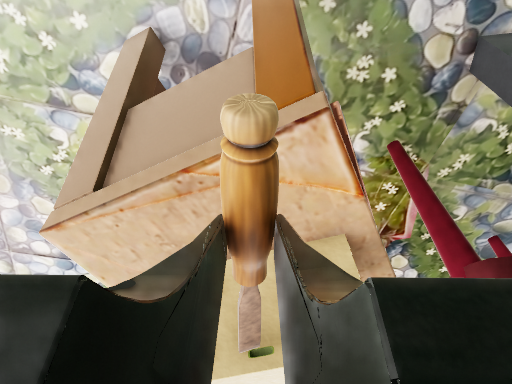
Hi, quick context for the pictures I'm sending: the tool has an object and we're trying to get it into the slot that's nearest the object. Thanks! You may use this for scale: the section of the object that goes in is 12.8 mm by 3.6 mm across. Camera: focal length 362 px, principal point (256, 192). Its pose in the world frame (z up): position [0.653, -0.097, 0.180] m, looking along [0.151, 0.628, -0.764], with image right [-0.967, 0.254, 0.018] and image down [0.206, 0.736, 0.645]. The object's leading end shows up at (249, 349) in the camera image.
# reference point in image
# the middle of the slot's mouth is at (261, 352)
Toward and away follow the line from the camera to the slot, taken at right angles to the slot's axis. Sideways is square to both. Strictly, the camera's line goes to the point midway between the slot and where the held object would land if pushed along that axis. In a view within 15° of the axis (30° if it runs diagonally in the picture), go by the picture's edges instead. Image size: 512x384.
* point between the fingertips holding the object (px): (249, 211)
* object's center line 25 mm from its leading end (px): (249, 326)
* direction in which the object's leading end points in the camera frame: [-0.02, 0.77, 0.64]
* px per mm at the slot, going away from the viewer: 1.6
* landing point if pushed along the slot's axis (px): (251, 352)
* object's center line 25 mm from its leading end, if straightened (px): (237, 328)
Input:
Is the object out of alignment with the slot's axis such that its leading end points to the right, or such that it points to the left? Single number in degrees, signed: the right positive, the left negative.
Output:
-14
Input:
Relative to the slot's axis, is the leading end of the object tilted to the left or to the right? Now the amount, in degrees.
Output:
14° left
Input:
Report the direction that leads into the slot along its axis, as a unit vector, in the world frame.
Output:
[0.00, 1.00, 0.00]
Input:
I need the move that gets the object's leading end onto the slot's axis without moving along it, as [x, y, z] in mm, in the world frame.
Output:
[-5.8, 0.0, 0.3]
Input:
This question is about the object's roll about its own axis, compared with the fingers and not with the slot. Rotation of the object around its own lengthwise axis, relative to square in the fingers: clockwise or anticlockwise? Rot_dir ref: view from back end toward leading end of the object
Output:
anticlockwise
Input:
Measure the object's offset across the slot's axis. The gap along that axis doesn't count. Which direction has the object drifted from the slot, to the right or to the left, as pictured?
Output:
It has drifted to the left.
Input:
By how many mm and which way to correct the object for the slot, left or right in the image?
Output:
5.1 mm right
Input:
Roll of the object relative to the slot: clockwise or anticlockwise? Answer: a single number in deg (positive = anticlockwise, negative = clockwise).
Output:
+16
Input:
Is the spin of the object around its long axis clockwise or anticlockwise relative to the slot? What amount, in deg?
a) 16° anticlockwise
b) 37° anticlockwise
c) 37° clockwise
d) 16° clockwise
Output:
a
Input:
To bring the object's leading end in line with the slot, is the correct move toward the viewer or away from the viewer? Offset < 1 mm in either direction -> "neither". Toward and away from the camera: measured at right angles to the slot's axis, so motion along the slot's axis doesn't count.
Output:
toward
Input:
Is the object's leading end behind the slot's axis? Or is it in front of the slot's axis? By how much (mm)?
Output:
2.9 mm behind
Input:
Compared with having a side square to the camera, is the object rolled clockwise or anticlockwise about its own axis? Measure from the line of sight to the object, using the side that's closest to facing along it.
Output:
anticlockwise
